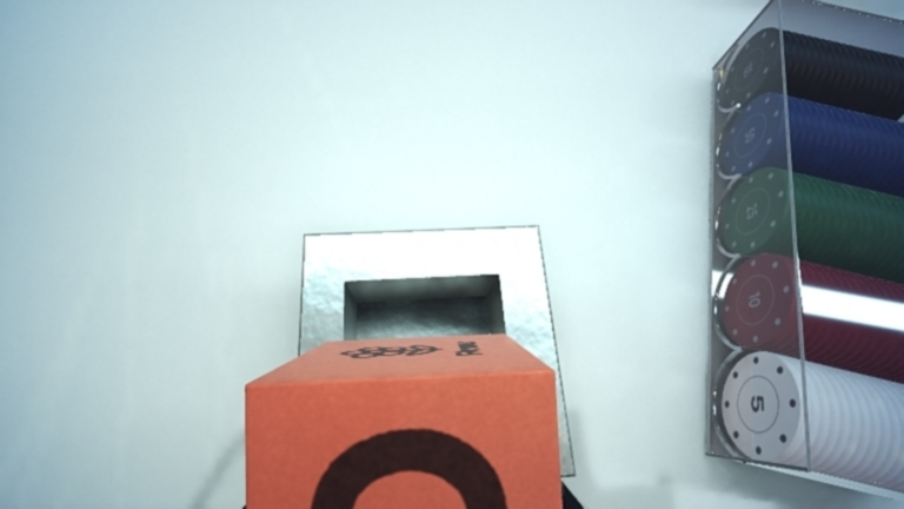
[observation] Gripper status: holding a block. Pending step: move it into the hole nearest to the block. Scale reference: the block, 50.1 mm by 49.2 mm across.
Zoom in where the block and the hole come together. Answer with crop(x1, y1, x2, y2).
crop(180, 79, 610, 509)
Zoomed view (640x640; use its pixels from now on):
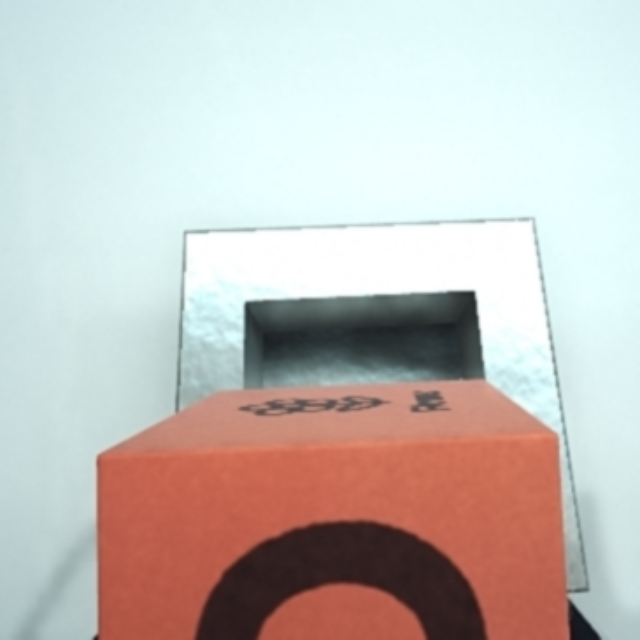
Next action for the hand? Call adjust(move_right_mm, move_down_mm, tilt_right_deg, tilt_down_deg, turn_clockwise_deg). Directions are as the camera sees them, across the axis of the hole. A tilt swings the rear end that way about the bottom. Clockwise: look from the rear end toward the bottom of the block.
adjust(1.7, -21.0, 2, -16, -1)
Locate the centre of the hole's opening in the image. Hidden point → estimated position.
(367, 410)
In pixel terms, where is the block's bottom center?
(357, 519)
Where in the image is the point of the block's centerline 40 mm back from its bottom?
(343, 627)
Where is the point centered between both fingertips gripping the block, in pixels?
(352, 555)
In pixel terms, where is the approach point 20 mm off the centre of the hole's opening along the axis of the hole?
(369, 397)
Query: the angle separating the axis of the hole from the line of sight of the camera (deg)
7°
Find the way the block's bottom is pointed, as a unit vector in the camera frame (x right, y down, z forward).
[-0.03, 0.07, 1.00]
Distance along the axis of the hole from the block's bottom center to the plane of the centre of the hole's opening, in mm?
Can't tell exactly when looking along the axis: roughly 6 to 21 mm. A look from the side would help.
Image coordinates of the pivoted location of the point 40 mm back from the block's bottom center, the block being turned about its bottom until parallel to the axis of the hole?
(357, 531)
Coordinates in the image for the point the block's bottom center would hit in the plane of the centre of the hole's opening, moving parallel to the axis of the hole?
(357, 516)
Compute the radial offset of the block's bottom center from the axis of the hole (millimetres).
21 mm
